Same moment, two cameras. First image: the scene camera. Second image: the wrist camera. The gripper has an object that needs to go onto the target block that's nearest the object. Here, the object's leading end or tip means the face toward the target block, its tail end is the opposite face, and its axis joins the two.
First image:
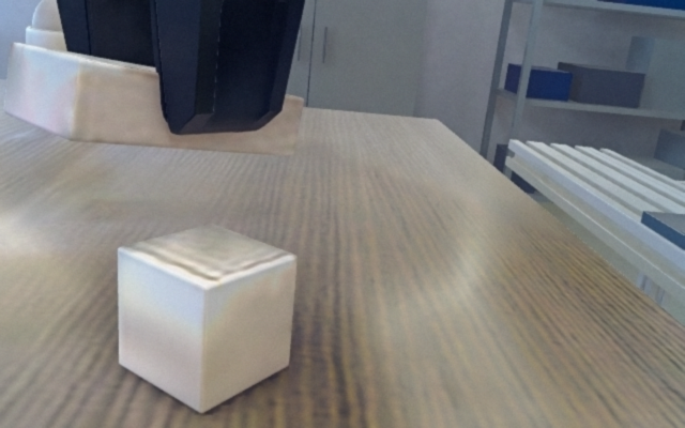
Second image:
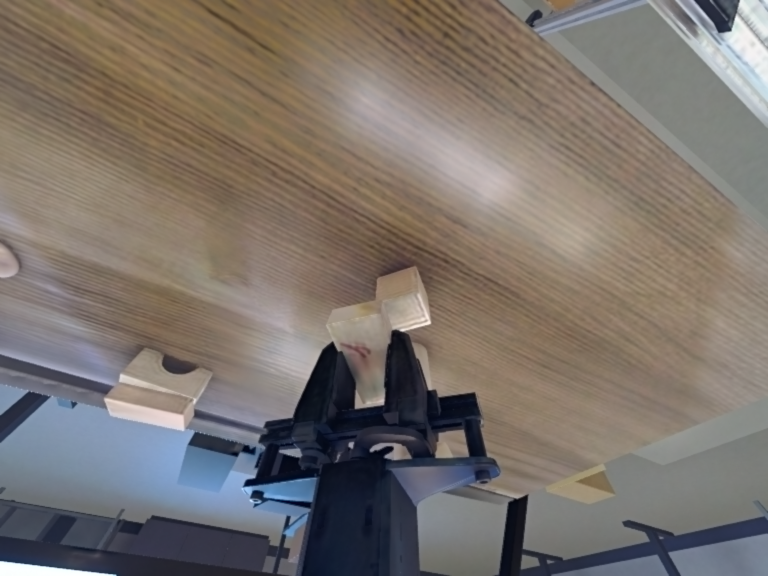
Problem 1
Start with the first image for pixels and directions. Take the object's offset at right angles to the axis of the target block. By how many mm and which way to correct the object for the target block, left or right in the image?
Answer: 11.2 mm right

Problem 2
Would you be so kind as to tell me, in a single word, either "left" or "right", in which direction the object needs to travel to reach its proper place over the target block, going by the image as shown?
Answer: right

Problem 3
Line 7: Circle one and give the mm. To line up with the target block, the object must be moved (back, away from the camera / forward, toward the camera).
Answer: Forward, toward the camera, 15.2 mm

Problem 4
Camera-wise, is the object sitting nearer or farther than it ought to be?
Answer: farther

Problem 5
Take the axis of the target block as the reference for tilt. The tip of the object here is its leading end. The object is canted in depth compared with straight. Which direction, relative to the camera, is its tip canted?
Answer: Toward the camera

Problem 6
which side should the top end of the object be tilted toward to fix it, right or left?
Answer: left

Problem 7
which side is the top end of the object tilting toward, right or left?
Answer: right
